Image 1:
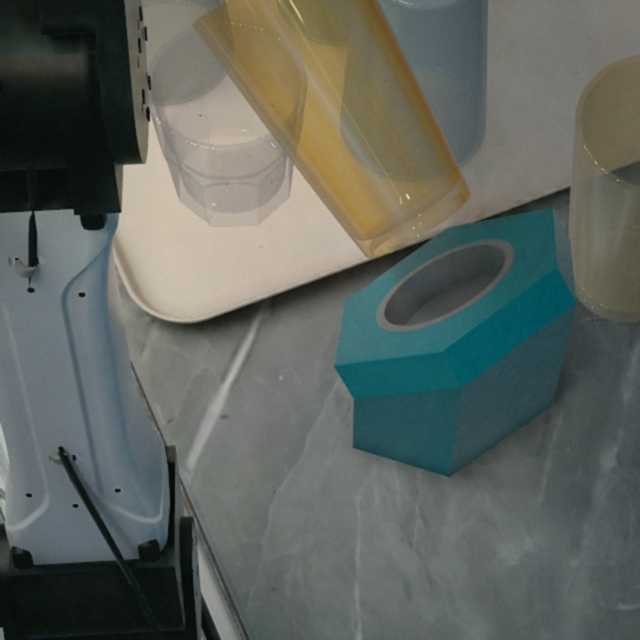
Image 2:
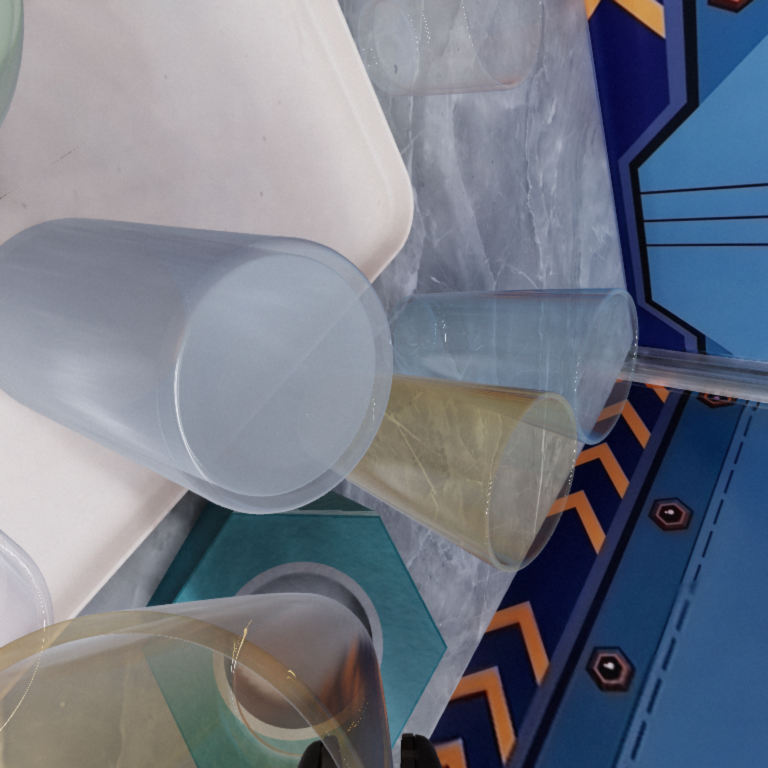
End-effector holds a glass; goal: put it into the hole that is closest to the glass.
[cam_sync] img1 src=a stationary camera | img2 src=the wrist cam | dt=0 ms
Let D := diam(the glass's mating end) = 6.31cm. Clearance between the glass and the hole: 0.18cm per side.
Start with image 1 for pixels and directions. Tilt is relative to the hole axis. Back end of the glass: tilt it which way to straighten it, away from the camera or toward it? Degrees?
Toward the camera, 13°
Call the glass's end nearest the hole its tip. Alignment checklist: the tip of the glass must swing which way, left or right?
left
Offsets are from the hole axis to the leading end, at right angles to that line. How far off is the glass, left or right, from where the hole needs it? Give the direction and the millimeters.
3.3 mm right
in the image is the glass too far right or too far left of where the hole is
too far right
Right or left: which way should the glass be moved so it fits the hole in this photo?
left
